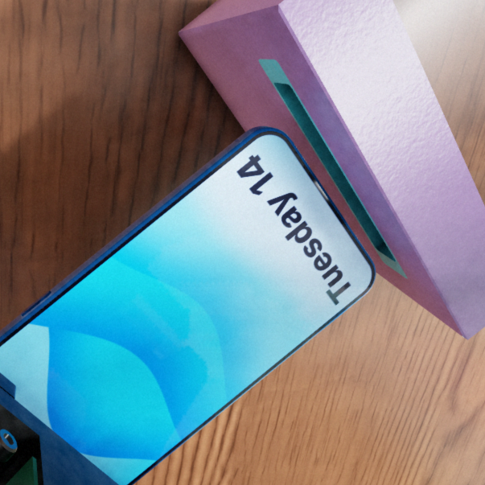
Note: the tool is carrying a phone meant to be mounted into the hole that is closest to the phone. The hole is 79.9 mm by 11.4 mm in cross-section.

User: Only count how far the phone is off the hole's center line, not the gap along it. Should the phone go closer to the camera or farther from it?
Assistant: Closer
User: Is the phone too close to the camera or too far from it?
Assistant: Too far
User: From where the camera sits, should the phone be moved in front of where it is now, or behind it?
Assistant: in front
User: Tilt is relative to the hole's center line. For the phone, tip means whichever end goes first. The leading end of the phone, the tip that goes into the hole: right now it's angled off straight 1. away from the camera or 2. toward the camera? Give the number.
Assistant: 1
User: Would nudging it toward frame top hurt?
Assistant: No
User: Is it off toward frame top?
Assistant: No
